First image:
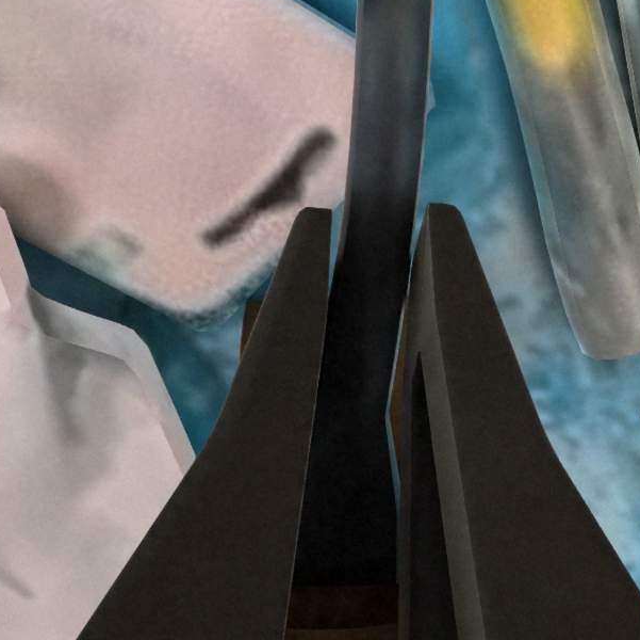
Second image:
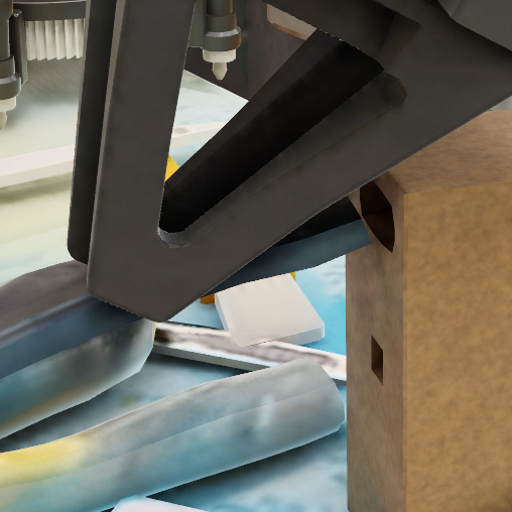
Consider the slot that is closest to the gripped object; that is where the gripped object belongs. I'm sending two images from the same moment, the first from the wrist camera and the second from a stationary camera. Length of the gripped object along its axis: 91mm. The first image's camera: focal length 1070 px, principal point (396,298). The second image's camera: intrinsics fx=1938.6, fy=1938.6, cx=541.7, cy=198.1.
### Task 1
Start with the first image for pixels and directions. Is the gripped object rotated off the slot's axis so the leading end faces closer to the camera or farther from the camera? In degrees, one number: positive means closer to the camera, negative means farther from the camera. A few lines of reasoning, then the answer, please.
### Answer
If it were straight, the gripped object would be seen about 44° from end-on
It's seen about 64° from end-on
Its back end leans 64 - 44 = 20° farther from the camera, so its leading end points closer to the camera
Answer: 20

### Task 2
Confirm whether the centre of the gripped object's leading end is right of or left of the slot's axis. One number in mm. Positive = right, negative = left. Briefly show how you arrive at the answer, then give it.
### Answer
Leading end at (332,577), slot at (337,597)
Gap along the axis ≈ 3.5 mm
Pushed straight in, it lands at (333,597)
Its miss has a component of 3.5 px left
Scale that way ≈ 8.16 px/mm
Offset = 3.5 / 8.16 = 0.4 mm
Answer: -0.4

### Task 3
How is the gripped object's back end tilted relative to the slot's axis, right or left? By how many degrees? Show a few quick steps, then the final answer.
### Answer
Leading end at (332,577)
50 mm back along its center line: (361,163)
If it were straight, that would be at (320,208)
The difference has a component of 44.9 px right
At about 9.61 px/mm, that's 44.9 / 9.61 = 4.7 mm
Its back end leans asin(4.7 / 50) = 5° that way, so its leading end points left
Answer: Right, 5°

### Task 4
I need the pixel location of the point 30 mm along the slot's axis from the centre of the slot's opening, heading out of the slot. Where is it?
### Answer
(330,402)

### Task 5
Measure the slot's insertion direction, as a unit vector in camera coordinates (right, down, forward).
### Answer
[-0.01, 0.85, 0.53]

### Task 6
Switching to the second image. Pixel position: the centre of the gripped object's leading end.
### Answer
(358,215)

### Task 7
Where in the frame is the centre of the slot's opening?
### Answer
(376,211)

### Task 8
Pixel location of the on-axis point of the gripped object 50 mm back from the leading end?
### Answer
(83,330)

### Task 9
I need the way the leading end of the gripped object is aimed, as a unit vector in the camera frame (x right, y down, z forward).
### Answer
[0.91, -0.39, 0.13]

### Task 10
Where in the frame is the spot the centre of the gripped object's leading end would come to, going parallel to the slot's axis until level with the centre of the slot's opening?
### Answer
(377,212)
